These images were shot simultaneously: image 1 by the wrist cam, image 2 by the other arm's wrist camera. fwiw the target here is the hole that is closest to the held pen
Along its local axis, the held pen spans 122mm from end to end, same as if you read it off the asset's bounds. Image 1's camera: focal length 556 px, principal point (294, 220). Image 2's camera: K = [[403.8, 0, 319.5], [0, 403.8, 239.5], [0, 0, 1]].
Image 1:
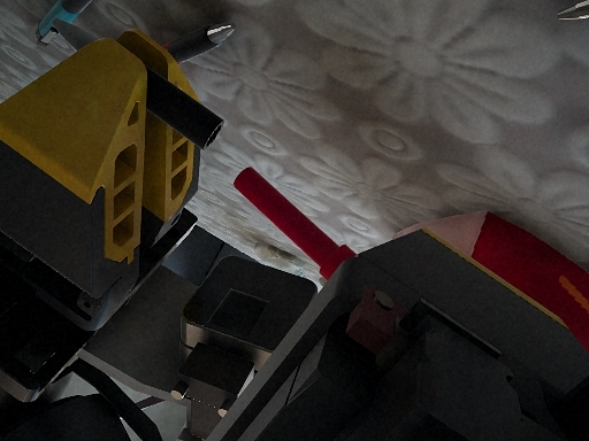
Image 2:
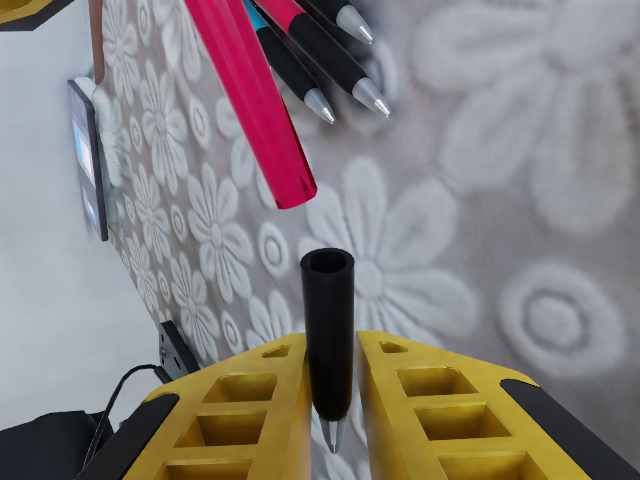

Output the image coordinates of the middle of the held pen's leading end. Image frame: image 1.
(243, 177)
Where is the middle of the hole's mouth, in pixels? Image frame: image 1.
(214, 135)
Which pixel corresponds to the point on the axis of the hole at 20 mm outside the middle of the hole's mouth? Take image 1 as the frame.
(270, 176)
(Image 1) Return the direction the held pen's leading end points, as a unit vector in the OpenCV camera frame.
[-0.71, -0.65, 0.28]
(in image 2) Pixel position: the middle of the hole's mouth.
(328, 261)
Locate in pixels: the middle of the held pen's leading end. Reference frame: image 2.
(298, 199)
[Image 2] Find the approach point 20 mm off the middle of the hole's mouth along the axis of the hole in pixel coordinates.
(324, 156)
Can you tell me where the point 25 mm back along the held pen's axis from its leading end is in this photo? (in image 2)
(231, 40)
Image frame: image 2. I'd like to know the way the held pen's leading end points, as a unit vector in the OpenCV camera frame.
[0.36, 0.86, 0.35]
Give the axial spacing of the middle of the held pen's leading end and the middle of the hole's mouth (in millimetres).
14 mm
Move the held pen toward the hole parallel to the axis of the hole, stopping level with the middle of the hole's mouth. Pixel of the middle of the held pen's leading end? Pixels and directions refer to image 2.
(303, 270)
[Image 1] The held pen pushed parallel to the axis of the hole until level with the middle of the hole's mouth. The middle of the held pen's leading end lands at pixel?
(203, 148)
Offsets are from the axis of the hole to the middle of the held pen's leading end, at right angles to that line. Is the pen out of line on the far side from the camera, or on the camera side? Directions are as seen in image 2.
On the camera side, 3 mm.
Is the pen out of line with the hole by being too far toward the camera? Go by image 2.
Yes
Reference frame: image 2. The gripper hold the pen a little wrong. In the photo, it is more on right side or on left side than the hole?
Left side
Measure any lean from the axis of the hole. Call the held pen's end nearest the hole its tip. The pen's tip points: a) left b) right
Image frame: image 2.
b
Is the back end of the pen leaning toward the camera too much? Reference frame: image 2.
No
